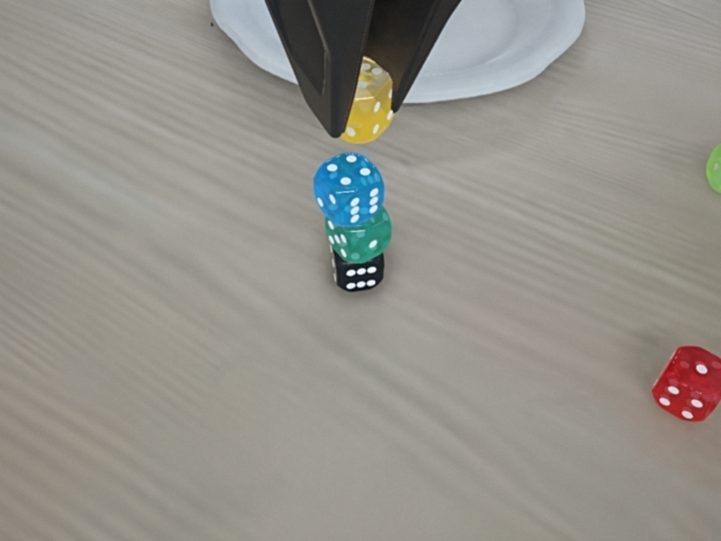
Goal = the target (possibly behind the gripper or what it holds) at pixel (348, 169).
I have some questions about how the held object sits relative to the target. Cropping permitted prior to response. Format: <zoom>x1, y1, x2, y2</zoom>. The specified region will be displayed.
<zoom>280, 70, 440, 230</zoom>
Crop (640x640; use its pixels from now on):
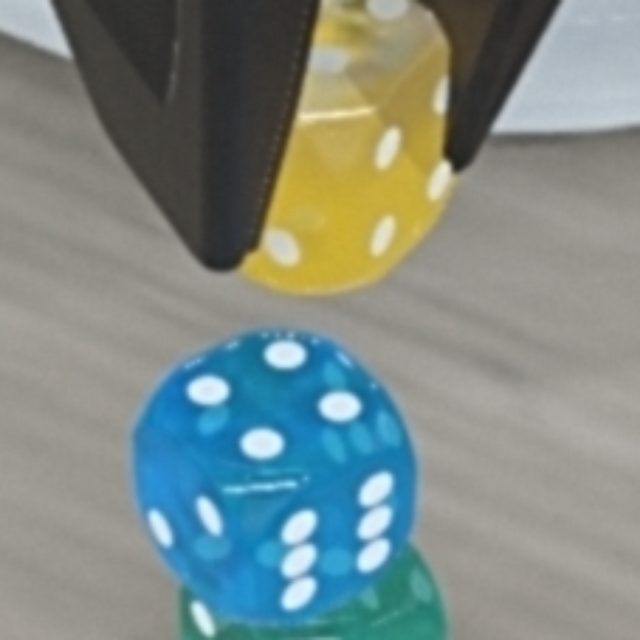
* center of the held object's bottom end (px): (305, 219)
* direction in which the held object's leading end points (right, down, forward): [-0.03, 0.63, 0.78]
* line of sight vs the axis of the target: 48 degrees
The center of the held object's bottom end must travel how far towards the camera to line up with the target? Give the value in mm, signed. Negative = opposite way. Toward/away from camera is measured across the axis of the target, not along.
-1.9
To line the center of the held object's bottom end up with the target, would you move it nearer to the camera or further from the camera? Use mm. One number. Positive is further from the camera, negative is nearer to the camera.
1.9
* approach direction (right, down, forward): [-0.02, 0.63, 0.77]
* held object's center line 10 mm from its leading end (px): (309, 75)
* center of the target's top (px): (274, 398)
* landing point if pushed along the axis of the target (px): (302, 418)
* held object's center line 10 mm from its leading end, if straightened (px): (308, 74)
